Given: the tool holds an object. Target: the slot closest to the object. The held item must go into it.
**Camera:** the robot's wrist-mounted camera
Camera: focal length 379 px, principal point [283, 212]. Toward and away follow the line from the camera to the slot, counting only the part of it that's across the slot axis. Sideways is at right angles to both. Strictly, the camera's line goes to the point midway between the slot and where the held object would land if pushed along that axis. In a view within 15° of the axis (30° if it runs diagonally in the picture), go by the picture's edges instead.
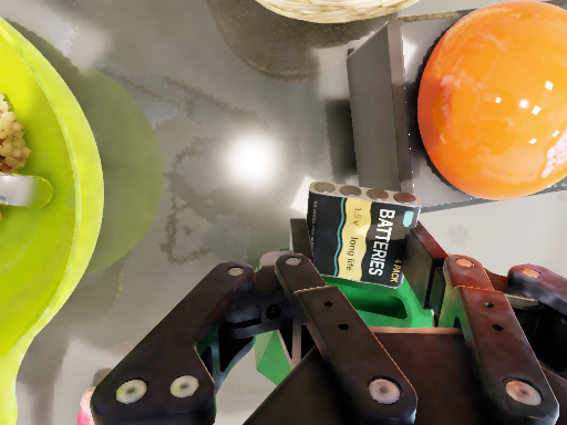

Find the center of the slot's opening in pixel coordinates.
[359, 299]
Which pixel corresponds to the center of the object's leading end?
[351, 273]
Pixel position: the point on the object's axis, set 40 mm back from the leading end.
[362, 198]
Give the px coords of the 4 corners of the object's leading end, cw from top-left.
[306, 258], [400, 274], [401, 290], [301, 272]
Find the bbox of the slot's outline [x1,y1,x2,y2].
[310, 277, 408, 320]
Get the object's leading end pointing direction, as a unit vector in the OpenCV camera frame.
[-0.03, 0.86, 0.51]
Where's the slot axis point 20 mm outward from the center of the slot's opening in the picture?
[377, 269]
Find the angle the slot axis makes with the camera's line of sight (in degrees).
49°
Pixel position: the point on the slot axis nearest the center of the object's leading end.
[365, 288]
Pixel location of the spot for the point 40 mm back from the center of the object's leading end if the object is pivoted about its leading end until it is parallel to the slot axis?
[389, 206]
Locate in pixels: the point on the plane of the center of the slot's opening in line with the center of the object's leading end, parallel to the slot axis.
[345, 284]
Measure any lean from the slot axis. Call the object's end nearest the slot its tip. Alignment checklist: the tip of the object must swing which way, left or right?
left
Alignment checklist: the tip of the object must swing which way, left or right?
left
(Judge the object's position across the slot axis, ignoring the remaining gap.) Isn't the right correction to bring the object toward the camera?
Yes
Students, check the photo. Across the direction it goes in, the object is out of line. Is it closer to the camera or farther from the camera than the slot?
Farther
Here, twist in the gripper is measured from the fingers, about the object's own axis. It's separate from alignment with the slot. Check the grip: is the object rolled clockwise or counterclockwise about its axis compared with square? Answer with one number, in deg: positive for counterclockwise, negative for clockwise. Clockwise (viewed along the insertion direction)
-14
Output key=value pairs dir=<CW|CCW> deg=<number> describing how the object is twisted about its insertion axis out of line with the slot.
dir=CW deg=14
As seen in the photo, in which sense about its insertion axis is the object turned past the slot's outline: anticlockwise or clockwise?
clockwise
